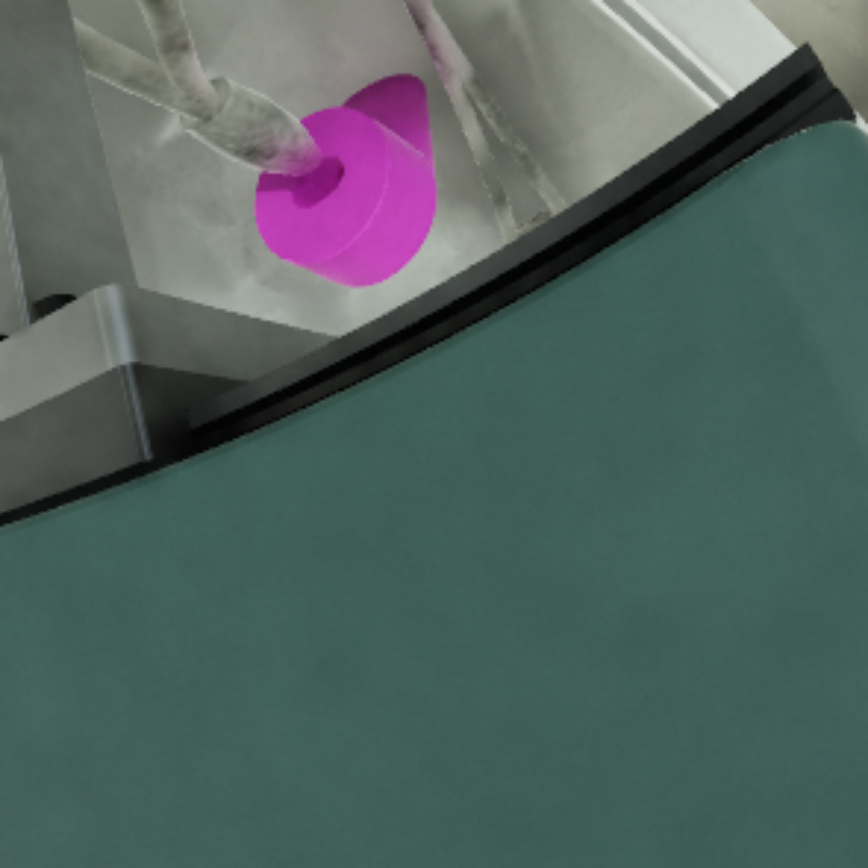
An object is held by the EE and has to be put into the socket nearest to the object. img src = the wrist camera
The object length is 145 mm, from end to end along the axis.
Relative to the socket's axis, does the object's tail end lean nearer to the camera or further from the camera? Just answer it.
Nearer
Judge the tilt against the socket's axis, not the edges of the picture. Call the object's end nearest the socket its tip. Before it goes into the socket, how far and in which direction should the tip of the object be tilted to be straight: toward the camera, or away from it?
6° toward the camera
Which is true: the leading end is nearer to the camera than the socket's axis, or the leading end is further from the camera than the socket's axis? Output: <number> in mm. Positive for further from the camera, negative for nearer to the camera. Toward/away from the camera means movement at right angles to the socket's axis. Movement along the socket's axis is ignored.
-4.0
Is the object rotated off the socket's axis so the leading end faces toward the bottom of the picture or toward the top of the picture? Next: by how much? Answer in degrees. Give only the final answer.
Up, 1 deg
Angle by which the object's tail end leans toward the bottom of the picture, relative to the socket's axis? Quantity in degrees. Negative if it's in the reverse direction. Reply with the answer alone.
1
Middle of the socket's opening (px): (317, 182)
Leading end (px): (308, 162)
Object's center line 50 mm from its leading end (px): (146, 71)
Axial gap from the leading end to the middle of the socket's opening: 9.8 mm
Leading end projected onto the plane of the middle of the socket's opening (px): (336, 178)
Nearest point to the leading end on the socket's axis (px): (290, 166)
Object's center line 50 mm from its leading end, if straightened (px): (131, 57)
